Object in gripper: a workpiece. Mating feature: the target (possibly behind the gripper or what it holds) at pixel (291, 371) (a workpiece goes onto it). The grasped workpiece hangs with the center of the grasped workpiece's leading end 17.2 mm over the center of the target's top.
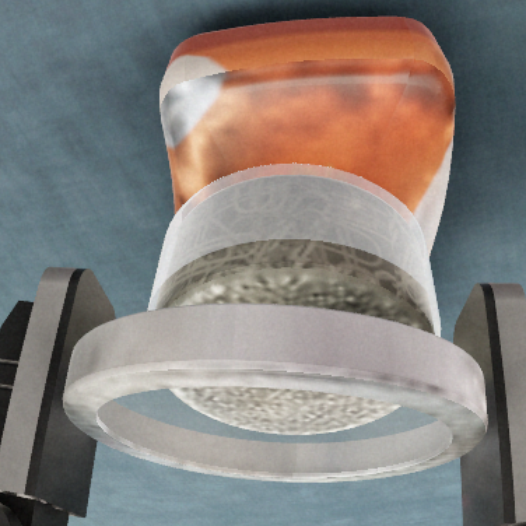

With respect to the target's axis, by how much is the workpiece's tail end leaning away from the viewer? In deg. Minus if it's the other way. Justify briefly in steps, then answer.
If it were straight, the workpiece would be seen about 58° from end-on
It's seen about 72° from end-on
Its tail end leans 72 - 58 = 14° away from the viewer, so its leading end points toward the viewer
Final answer: 14
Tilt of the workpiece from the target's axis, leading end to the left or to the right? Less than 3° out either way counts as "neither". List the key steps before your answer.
Leading end at (276, 394)
10 mm back along its center line: (272, 457)
If it were straight, that would be at (272, 452)
The difference has a component of 0.7 px to the left
At about 6.91 px/mm, that's 0.7 / 6.91 = 0.1 mm
Its tail end leans asin(0.1 / 10) = 1° that way, so its leading end points to the right
Final answer: neither
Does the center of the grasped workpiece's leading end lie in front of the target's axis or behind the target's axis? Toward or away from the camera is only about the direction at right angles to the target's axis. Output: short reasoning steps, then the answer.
Leading end at (276, 394), target at (291, 371)
Gap along the axis ≈ 17.2 mm
Pushed straight on, it lands at (280, 308)
Its miss has a component of 61.6 px toward the viewer
Scale that way ≈ 3.26 px/mm
Offset = 61.6 / 3.26 = 18.9 mm
Final answer: In front
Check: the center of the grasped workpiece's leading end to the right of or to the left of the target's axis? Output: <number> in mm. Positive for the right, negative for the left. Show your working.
Leading end at (276, 394), target at (291, 371)
Gap along the axis ≈ 17.2 mm
Pushed straight on, it lands at (280, 308)
Its miss has a component of 12.9 px to the left
Scale that way ≈ 5.51 px/mm
Offset = 12.9 / 5.51 = 2.3 mm
Final answer: -2.3
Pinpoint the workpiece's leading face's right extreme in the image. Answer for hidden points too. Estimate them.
(475, 399)
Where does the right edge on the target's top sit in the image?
(433, 374)
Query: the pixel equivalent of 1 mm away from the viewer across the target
2.9
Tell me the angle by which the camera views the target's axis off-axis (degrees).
56°
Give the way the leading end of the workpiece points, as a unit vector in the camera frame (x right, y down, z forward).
[0.05, -0.81, 0.58]
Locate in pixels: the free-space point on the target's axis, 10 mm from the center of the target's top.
(289, 415)
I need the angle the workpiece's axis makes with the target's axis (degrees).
13°
